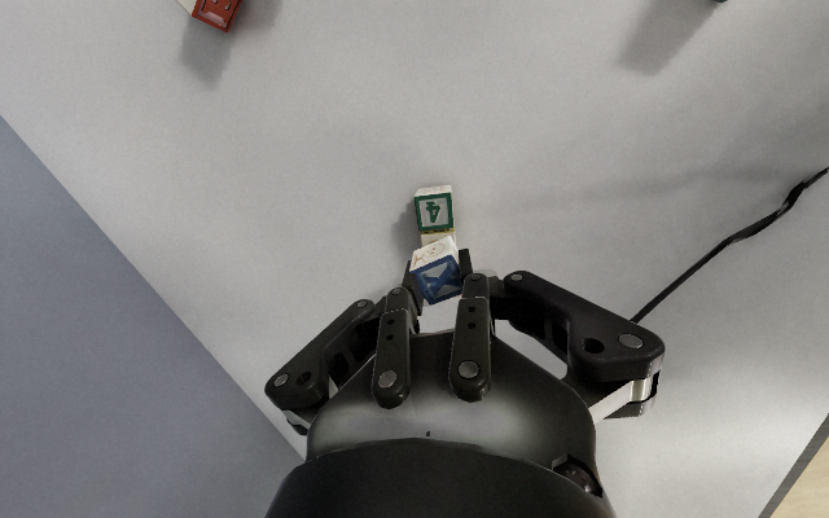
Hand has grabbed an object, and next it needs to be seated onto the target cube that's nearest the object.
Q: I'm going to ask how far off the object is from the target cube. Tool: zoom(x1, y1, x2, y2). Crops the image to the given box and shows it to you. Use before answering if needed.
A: zoom(370, 190, 500, 320)
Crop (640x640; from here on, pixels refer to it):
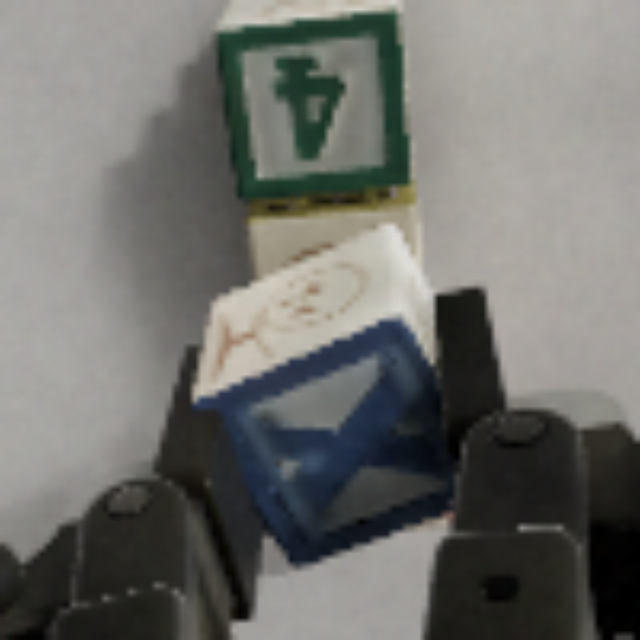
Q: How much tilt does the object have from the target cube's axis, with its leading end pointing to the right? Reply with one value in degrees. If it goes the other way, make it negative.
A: -1
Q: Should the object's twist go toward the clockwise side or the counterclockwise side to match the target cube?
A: clockwise
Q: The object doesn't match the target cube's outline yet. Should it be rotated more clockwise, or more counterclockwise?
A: It should be rotated more clockwise.
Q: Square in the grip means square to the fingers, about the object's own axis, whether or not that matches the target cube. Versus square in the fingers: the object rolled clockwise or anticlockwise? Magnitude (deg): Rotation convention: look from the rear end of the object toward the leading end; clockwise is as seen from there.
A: Anticlockwise, 13°
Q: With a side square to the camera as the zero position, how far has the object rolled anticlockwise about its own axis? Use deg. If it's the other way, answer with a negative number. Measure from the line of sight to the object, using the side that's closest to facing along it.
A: 27
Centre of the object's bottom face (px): [344, 341]
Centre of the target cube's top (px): [334, 253]
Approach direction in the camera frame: [0.11, -0.45, 0.89]
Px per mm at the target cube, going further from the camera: 5.3
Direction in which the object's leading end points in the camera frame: [0.10, -0.46, 0.88]
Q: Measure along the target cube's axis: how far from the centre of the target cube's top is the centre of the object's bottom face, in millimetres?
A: Hard to tell from this far: roughly 16 to 38 mm. A closer look would settle it.
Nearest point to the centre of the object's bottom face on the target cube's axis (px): [328, 339]
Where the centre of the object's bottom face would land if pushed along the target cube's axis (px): [347, 254]
